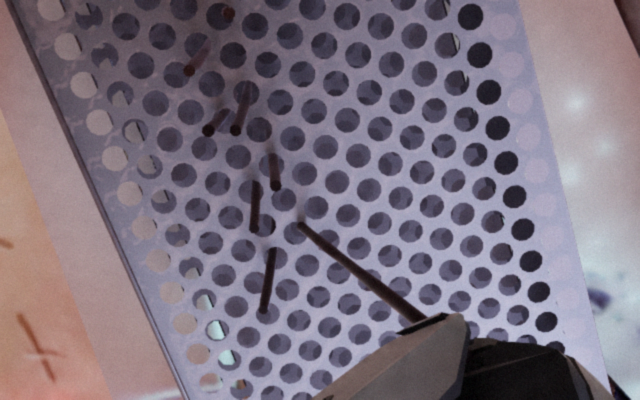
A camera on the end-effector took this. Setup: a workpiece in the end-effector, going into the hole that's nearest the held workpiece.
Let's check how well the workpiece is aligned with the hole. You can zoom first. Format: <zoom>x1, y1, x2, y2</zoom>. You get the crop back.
<zoom>250, 170, 350, 270</zoom>
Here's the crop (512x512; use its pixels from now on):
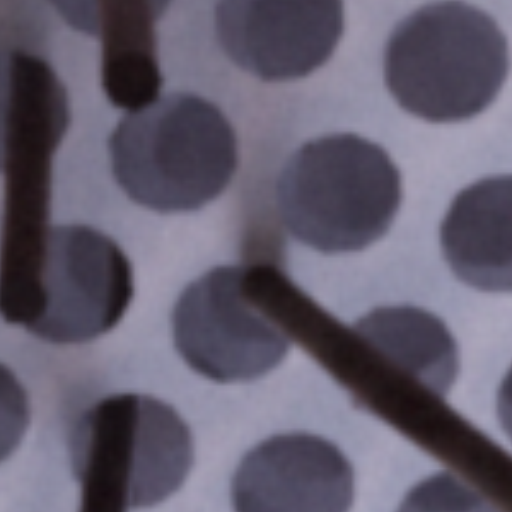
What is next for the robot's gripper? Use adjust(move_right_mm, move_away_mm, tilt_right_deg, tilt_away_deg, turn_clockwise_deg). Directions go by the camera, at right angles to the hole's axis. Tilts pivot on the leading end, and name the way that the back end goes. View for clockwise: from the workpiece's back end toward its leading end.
adjust(-2.1, 2.3, -12, 6, 0)
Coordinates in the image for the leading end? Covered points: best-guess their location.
[263, 289]
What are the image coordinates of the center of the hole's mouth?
[234, 324]
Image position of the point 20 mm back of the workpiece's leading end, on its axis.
[344, 353]
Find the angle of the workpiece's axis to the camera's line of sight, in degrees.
17
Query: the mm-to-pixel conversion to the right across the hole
15.8
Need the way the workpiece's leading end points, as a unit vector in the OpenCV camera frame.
[-0.26, -0.15, 0.95]
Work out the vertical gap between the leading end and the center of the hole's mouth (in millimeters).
1
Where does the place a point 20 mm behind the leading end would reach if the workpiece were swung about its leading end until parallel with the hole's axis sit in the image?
[281, 399]
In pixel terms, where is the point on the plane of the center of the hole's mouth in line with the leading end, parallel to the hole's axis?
[262, 284]
